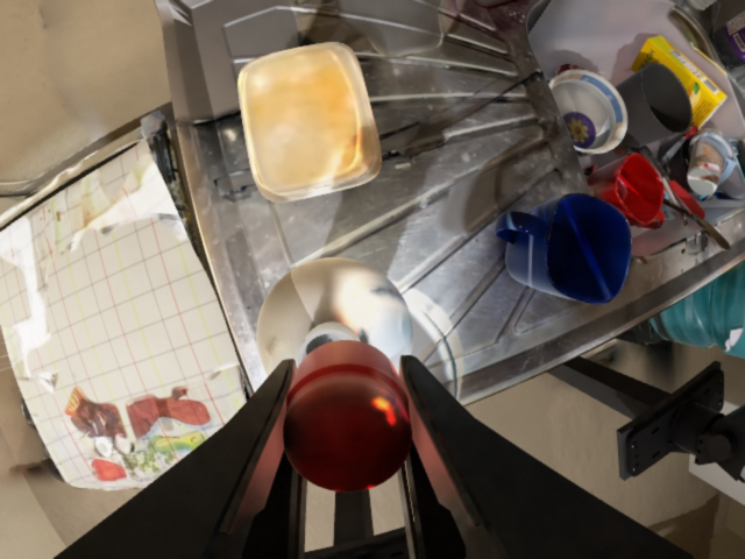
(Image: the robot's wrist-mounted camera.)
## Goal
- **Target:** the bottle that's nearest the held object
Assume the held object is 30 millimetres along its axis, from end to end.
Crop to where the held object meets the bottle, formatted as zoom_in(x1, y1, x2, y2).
zoom_in(260, 290, 450, 480)
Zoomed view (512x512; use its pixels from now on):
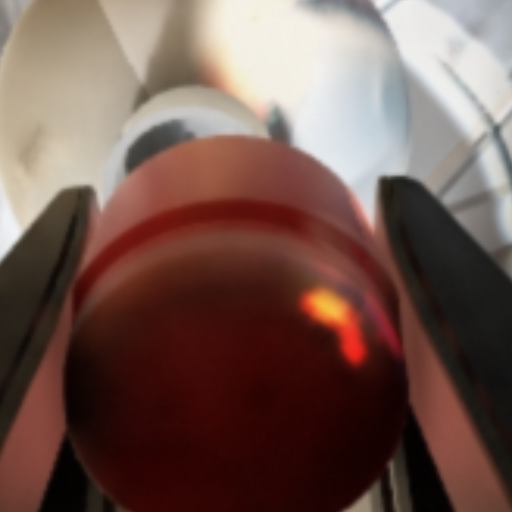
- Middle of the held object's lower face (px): (233, 268)
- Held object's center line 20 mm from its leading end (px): (235, 358)
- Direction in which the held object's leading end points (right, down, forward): [-0.07, -0.09, 0.99]
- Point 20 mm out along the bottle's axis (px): (182, 242)
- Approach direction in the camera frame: [-0.06, -0.04, 1.00]

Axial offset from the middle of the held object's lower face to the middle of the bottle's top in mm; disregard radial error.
Can't tell exactly when looking along the axis: roughly 17 to 30 mm. A side view would settle it.
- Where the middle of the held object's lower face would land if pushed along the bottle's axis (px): (234, 195)
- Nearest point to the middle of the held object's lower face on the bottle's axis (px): (178, 267)

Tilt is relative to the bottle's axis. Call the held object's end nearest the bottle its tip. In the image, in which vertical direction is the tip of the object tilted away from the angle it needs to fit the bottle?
Up

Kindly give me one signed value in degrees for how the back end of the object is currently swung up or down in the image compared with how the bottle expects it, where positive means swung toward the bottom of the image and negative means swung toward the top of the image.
+3°
